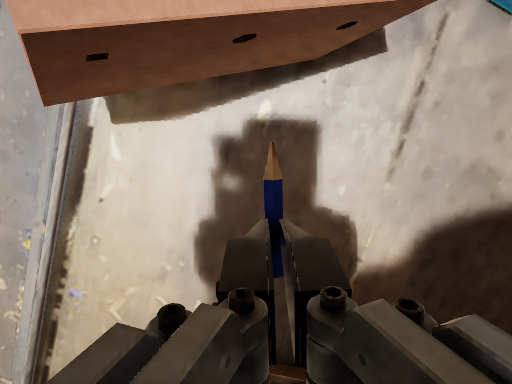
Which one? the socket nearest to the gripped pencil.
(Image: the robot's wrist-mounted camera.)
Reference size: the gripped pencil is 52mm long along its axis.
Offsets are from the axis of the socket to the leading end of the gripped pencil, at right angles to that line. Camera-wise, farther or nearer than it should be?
Farther

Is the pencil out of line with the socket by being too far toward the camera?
No
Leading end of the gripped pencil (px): (271, 141)
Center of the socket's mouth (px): (244, 38)
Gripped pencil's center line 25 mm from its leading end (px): (273, 208)
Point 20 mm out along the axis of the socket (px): (260, 100)
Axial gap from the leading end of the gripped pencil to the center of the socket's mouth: 34.5 mm
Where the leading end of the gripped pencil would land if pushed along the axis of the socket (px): (247, 45)
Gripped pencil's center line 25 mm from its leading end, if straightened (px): (288, 206)
